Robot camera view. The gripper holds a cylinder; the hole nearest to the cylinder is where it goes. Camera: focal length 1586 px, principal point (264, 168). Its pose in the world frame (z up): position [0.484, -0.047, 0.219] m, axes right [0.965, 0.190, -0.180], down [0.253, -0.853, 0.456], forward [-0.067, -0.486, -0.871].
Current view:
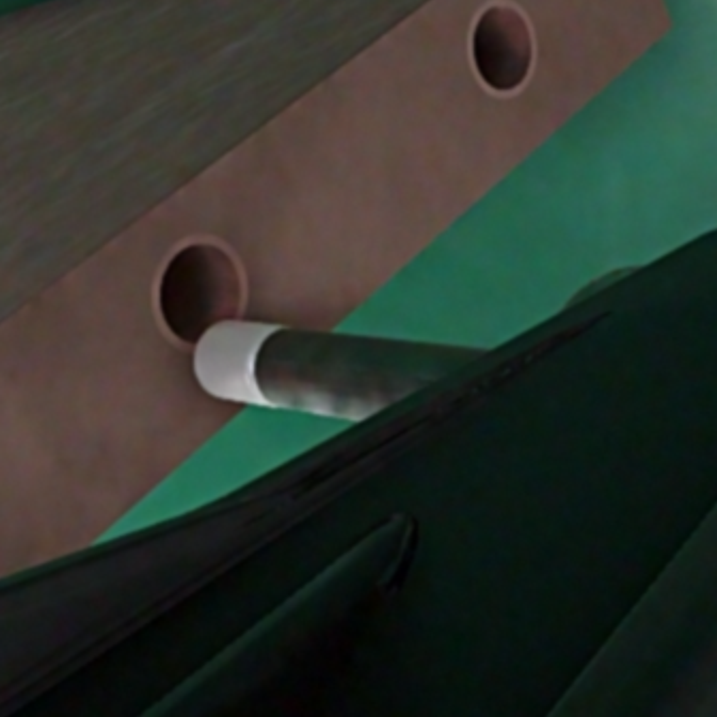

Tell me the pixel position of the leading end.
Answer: (222, 358)

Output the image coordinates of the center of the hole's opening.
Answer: (200, 293)

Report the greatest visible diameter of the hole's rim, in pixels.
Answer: 101

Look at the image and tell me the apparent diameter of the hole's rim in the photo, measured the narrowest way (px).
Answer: 80

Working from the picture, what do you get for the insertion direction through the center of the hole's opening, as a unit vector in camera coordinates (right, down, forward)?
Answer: [-0.63, 0.00, 0.78]

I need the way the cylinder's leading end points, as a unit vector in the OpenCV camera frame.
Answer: [-0.58, 0.02, 0.82]

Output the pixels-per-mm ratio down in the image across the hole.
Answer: 10.4

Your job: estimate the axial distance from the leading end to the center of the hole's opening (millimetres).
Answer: 2.6

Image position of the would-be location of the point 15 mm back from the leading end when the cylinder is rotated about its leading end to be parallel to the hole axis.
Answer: (326, 373)

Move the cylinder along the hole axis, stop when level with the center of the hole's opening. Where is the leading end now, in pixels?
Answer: (206, 355)

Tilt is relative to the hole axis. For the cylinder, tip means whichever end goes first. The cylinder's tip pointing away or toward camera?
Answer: away

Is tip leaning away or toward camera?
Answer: away

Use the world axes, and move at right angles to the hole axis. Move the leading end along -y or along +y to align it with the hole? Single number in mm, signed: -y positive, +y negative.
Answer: -5.2

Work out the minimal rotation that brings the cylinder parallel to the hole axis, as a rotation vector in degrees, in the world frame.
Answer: [0, 3, -2]

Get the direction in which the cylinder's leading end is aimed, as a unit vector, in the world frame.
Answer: [-0.61, -0.52, -0.60]

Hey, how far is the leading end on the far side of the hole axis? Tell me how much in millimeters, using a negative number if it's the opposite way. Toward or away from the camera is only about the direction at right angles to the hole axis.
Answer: 1.6
